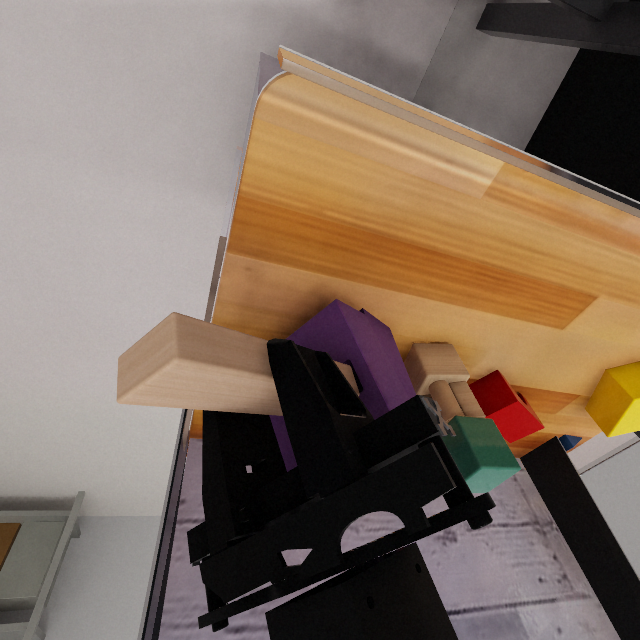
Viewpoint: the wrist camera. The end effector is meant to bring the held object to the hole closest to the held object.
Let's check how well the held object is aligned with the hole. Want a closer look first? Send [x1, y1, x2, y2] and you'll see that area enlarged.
[170, 210, 510, 550]
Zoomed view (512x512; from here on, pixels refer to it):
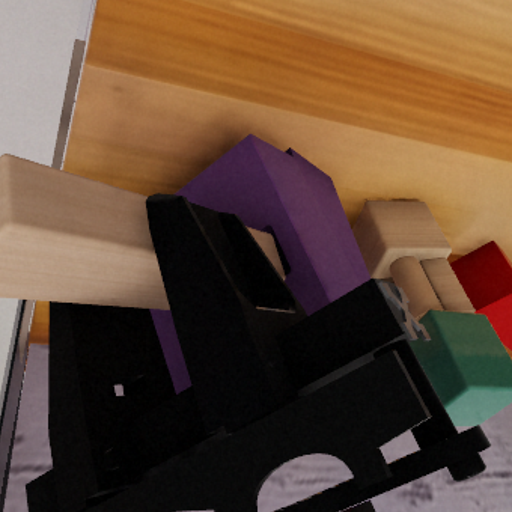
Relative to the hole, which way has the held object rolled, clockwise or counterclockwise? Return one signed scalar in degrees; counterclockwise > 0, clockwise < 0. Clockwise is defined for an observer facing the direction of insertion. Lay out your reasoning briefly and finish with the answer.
Across its leading end, its midline runs from [236, 252] to [249, 297]
Matched to the hole, that would run from [234, 253] to [251, 296]
So it's rolled about 7° clockwise
Answer: -7
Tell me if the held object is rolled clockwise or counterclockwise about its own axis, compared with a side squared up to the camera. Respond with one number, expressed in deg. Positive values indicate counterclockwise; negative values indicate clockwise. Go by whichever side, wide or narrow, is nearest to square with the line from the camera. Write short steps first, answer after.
Across its leading end, its midline runs from [236, 252] to [249, 297]
Square to the camera, that would run from [246, 250] to [238, 299]
So it's rolled about 30° counterclockwise
Answer: 30
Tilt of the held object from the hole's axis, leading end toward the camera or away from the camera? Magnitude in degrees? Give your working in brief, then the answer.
Leading end at [242, 274]
50 mm back along its center line: [122, 252]
If it were straight, that would be at [122, 254]
The difference has a component of 0.3 px away from the camera
At about 2.86 px/mm, that's 0.3 / 2.86 = 0.1 mm
Its back end leans asin(0.1 / 50) = 0° that way
Answer: 0 deg
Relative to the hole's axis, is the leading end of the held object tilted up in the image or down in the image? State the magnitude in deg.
0 deg
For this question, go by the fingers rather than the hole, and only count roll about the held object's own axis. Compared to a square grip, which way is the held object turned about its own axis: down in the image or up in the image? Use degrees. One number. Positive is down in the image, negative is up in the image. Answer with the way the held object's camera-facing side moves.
7
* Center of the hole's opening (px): [243, 271]
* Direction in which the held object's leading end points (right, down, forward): [0.59, 0.26, 0.76]
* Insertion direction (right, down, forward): [0.59, 0.26, 0.76]
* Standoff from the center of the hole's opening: 0.6 mm
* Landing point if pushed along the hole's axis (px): [243, 274]
